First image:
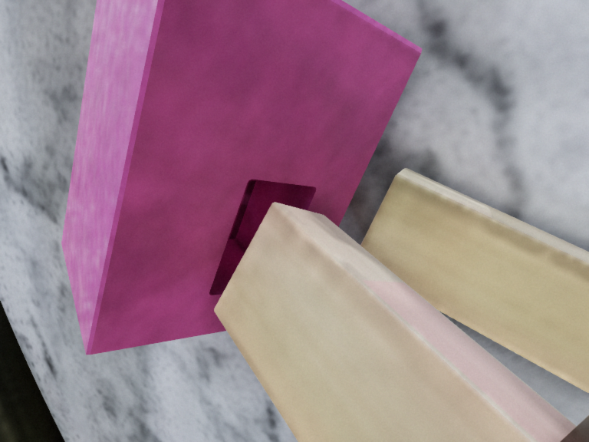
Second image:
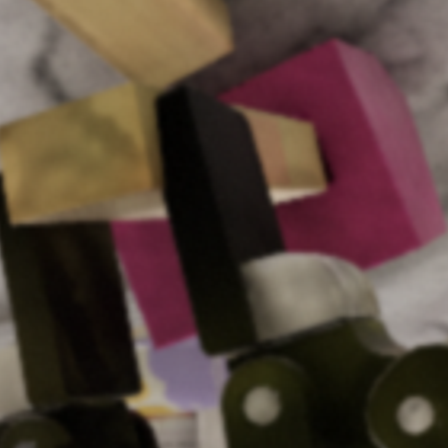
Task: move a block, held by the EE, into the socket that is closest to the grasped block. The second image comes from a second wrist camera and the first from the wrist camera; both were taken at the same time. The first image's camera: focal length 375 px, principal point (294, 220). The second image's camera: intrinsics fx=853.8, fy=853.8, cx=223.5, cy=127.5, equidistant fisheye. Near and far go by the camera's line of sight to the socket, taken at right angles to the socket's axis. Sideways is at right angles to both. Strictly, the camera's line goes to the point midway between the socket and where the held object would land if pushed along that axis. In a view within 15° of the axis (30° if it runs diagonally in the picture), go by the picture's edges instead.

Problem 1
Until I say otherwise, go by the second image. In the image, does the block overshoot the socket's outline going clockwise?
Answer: Yes.
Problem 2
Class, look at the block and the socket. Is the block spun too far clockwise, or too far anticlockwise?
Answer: clockwise
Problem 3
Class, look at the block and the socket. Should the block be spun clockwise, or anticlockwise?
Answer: anticlockwise
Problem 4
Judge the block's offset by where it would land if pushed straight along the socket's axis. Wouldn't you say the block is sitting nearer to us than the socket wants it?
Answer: Yes
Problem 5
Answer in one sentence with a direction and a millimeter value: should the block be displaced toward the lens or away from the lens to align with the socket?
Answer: It should be displaced 2 mm away from the lens.
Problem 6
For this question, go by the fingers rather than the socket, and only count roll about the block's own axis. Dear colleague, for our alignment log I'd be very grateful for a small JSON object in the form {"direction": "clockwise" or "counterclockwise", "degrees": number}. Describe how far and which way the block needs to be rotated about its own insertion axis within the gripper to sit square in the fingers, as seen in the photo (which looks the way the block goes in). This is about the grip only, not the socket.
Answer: {"direction": "counterclockwise", "degrees": 7}
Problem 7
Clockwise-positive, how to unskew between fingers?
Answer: -7°
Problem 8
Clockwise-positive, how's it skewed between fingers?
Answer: +7°
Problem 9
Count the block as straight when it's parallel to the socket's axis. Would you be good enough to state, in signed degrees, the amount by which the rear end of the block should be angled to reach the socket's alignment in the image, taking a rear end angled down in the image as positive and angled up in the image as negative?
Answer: +3°
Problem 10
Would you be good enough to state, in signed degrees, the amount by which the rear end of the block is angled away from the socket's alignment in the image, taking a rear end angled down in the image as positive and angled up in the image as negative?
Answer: -3°
